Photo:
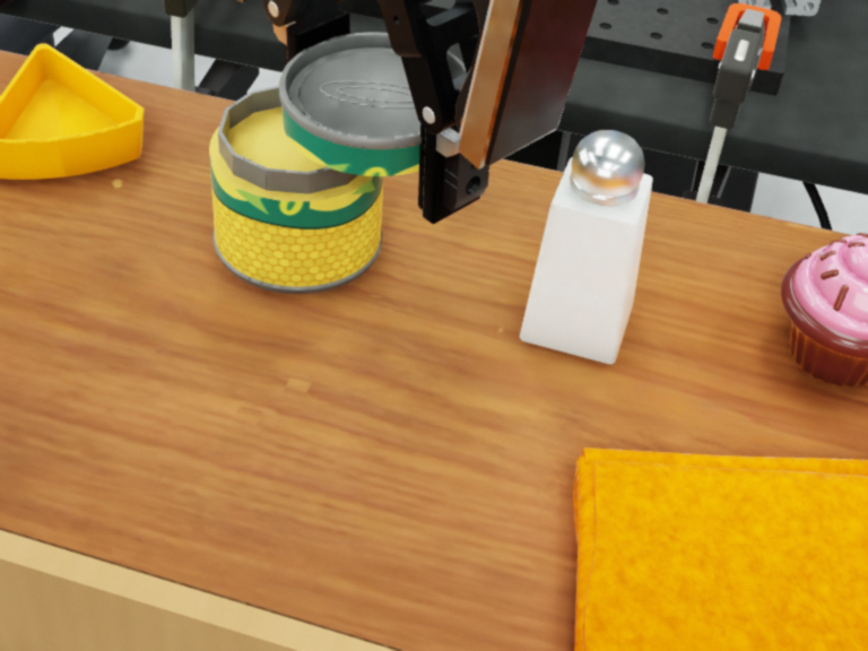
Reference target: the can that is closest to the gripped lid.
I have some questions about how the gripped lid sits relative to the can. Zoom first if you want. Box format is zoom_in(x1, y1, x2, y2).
zoom_in(150, 0, 620, 470)
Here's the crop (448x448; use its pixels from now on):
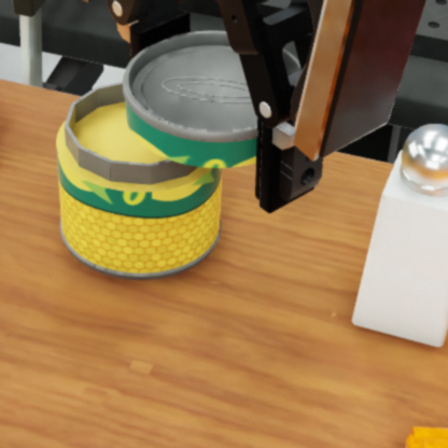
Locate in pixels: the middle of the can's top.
(140, 120)
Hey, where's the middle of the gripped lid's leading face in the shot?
(216, 113)
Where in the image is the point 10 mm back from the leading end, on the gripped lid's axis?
(216, 89)
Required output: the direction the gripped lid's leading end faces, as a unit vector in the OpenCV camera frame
[-0.04, 0.72, 0.69]
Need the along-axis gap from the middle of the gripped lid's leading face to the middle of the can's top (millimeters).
19.5
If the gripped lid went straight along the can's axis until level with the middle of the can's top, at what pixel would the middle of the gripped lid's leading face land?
(214, 158)
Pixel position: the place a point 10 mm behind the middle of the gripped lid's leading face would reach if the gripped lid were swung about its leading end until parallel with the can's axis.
(217, 89)
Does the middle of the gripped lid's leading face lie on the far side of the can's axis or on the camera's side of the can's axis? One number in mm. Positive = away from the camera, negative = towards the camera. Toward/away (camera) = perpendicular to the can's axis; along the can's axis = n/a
-22.4
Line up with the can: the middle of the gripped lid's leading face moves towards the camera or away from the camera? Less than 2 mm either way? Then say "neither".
away
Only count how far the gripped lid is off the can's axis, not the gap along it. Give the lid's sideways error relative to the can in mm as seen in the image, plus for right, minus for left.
+27.3 mm
